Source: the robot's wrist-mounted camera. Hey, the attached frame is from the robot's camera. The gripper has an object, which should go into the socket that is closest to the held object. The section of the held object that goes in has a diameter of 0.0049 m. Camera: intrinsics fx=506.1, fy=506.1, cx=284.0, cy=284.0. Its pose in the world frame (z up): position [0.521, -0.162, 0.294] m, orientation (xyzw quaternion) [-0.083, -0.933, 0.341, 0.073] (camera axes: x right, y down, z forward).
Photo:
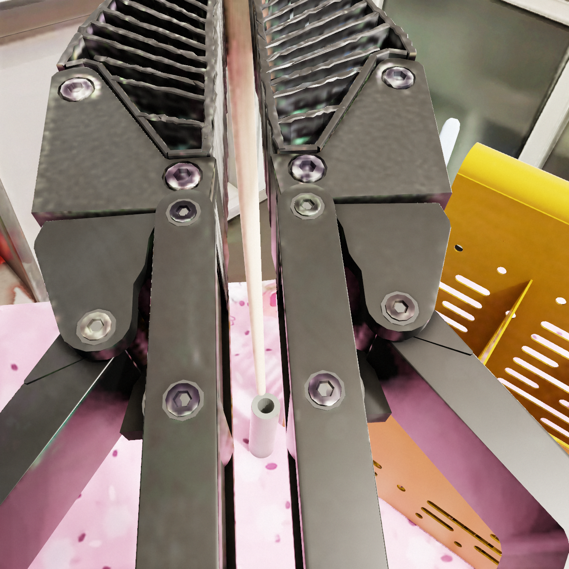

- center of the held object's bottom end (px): (261, 392)
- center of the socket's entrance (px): (265, 405)
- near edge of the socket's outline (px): (265, 413)
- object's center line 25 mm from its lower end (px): (259, 365)
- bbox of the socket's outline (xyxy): [257, 398, 274, 413]
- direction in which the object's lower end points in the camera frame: [0.00, 0.65, 0.76]
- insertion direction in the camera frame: [-0.08, 0.65, 0.76]
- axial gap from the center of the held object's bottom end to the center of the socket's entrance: 9.8 mm
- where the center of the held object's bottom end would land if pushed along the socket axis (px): (260, 401)
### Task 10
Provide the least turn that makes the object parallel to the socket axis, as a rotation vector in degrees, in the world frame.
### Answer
[-1, -4, 0]
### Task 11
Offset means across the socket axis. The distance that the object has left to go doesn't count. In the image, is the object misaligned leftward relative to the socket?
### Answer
Yes
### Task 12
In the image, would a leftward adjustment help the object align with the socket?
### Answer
No
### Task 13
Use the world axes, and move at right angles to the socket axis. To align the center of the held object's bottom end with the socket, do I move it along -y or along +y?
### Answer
+y
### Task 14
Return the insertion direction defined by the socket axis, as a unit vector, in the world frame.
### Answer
[0.00, 0.00, -1.00]
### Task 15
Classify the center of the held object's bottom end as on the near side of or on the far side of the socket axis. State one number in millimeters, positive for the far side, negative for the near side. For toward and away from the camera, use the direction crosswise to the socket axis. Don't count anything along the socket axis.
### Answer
1.9
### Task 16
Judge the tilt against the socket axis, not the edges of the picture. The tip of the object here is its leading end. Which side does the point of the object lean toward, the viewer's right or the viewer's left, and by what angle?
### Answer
The viewer's right, 4°
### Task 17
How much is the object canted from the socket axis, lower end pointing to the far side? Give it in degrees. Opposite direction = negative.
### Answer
0
